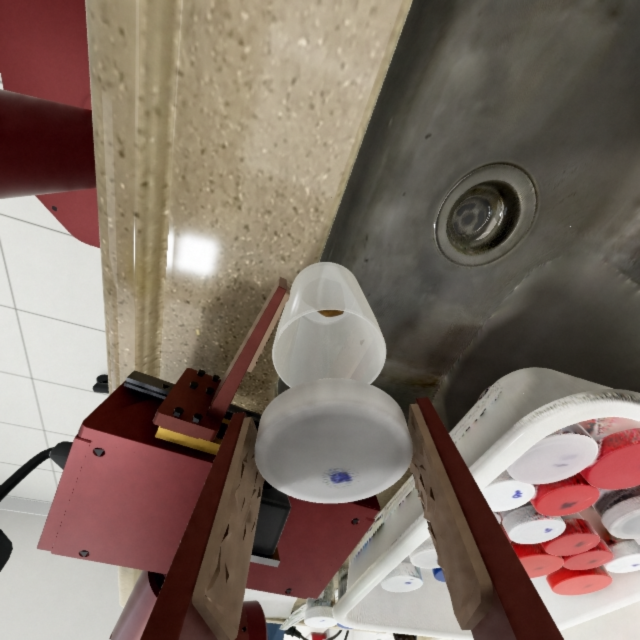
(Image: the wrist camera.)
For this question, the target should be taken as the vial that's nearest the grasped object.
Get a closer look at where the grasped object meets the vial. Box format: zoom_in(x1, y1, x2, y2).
zoom_in(180, 230, 480, 530)
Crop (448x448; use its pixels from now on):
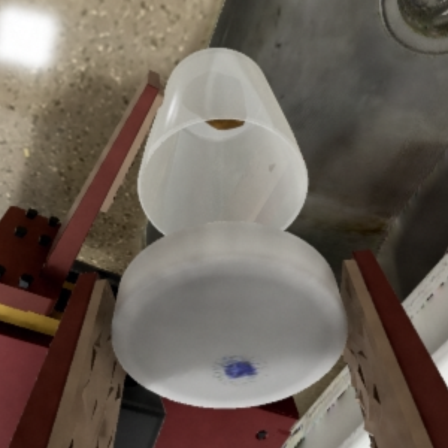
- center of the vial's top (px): (222, 191)
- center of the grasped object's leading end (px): (227, 303)
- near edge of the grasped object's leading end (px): (222, 219)
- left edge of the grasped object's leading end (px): (119, 308)
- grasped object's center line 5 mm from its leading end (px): (228, 325)
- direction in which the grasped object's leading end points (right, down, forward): [-0.01, -0.48, 0.88]
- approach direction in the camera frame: [-0.01, -0.50, 0.87]
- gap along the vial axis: 21.3 mm
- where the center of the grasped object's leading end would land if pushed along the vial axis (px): (223, 229)
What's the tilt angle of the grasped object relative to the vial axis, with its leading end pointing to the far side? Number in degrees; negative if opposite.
+1.0
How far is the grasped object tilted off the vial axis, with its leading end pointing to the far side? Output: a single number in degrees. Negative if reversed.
+1.0
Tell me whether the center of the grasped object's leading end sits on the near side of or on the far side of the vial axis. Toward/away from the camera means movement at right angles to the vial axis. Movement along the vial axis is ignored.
far side
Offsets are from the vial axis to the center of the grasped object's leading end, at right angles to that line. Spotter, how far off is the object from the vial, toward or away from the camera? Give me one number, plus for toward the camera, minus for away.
-11.5 mm
